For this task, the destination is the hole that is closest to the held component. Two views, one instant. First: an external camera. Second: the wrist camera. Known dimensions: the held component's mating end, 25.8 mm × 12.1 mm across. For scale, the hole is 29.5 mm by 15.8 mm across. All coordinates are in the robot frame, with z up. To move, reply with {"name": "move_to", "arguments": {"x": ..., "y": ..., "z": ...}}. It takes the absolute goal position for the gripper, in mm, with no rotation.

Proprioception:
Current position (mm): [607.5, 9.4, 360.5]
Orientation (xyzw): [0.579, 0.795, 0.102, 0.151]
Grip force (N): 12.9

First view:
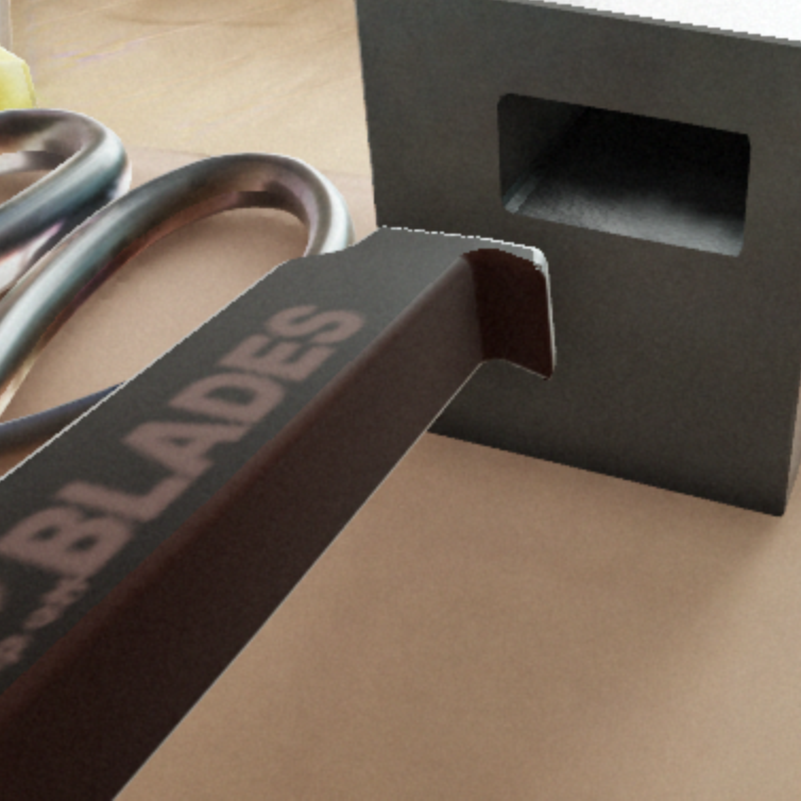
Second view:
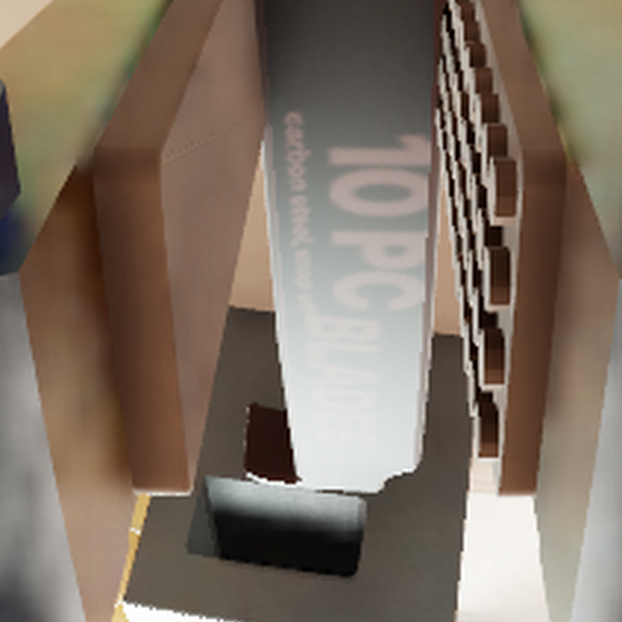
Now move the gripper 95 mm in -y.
{"name": "move_to", "arguments": {"x": 607.5, "y": -85.6, "z": 360.5}}
